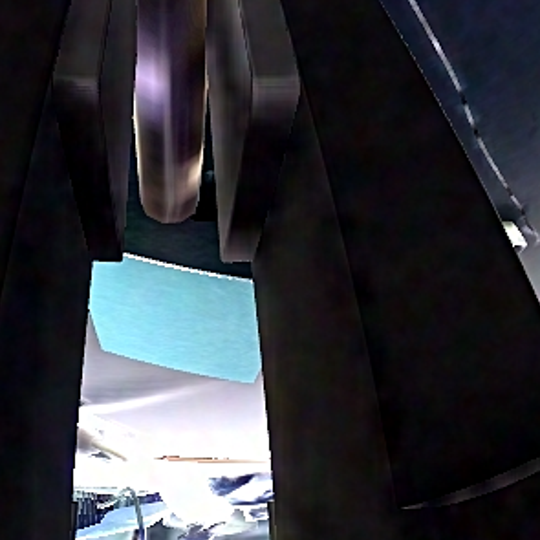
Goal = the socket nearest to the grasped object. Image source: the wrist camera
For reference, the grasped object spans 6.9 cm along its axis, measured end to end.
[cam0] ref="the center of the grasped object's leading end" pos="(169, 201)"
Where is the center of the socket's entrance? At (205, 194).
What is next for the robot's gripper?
Swing the grasped object's rear end 2 degrees to the near side, pivoting on its leading end. Move the grasped object 7 mm right and 3 mm to the far side. Then guide it straight in.
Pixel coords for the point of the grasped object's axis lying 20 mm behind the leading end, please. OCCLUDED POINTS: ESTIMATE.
(169, 126)
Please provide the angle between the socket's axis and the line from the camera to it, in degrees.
36
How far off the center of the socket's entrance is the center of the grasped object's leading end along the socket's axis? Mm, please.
1 mm
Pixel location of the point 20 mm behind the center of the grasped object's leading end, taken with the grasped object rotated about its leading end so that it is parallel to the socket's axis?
(170, 129)
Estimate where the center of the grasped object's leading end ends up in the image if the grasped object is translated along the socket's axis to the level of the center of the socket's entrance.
(169, 204)
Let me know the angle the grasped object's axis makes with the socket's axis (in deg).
2
